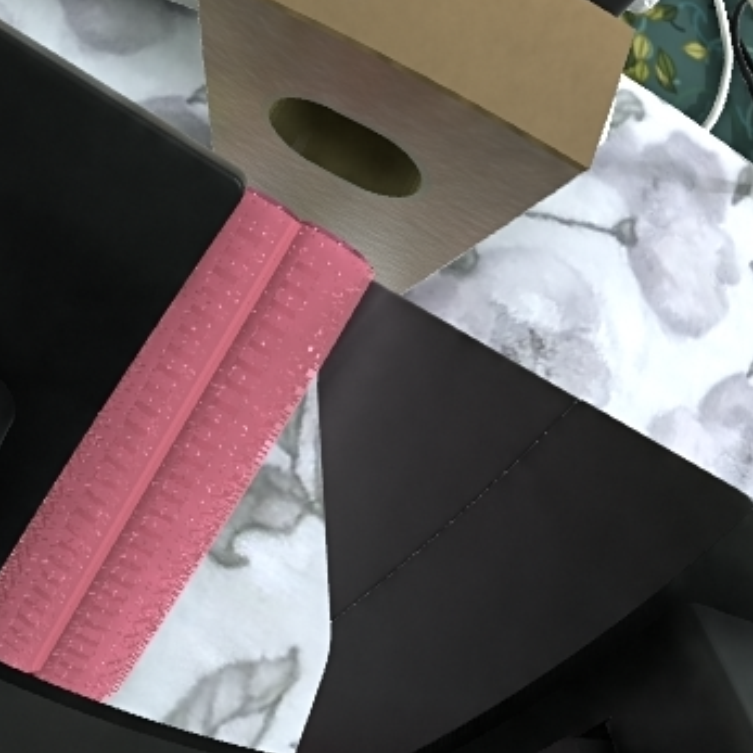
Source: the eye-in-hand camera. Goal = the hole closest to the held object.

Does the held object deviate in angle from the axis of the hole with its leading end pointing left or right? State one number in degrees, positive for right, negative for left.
+2

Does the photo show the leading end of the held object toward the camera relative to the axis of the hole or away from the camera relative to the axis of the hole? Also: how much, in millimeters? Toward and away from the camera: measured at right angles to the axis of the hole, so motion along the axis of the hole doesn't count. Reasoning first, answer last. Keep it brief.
Leading end at (299, 223), hole at (343, 150)
Gap along the axis ≈ 17.4 mm
Pushed straight in, it lands at (350, 131)
Its miss has a component of 19.8 px toward the camera
Scale that way ≈ 2.34 px/mm
Offset = 19.8 / 2.34 = 8.5 mm
Answer: 8.5 mm toward

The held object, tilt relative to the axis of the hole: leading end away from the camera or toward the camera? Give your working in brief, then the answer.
If it were straight, the held object would be seen about 75° from end-on
It's seen about 84° from end-on
Its back end leans 84 - 75 = 9° away from the camera, so its leading end points toward the camera
Answer: toward
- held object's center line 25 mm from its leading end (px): (215, 365)
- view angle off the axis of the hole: 68 deg
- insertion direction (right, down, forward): [0.46, -0.85, 0.25]
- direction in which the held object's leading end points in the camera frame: [0.51, -0.86, 0.10]
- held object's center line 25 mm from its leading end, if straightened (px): (220, 370)
